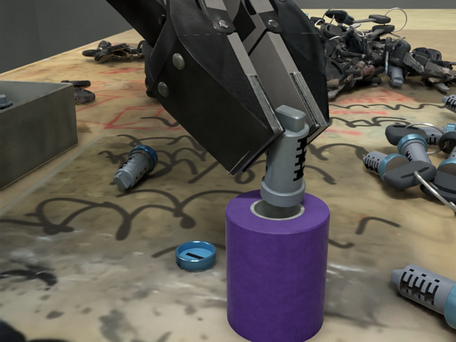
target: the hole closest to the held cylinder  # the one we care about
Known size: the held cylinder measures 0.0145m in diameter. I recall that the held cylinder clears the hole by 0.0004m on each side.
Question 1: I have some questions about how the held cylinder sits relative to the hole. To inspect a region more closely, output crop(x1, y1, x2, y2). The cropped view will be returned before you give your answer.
crop(200, 60, 410, 270)
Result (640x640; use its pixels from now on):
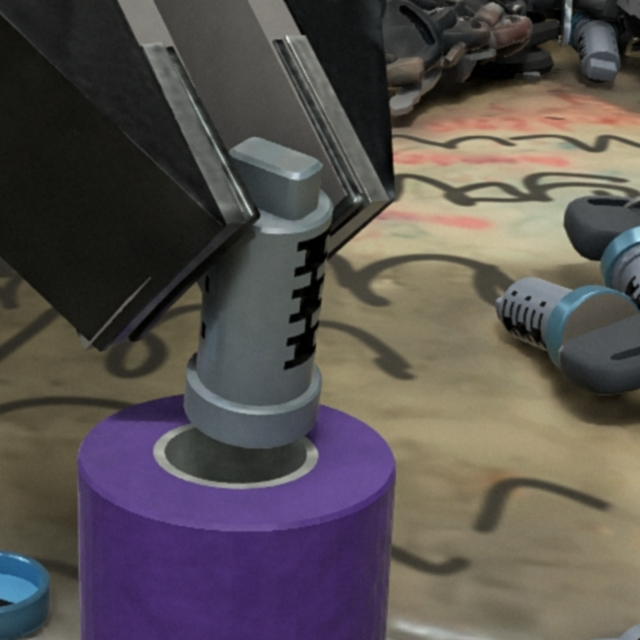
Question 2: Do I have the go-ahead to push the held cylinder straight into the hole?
Not yet. Tilt the held cylinder's back end 3° to the left and 12° further from the camera, pivoting on its bottom. Shift the held cylinder 1.5 mm to the left and 2.4 mm nearer to the camera. Then guide it straight in.
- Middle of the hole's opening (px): (235,452)
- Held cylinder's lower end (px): (250,410)
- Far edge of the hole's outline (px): (236,423)
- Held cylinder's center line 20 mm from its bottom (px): (266,251)
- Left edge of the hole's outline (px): (164,449)
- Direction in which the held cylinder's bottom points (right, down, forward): [-0.03, 0.83, 0.55]
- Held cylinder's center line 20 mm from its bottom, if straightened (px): (254,234)
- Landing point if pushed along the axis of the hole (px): (249,443)
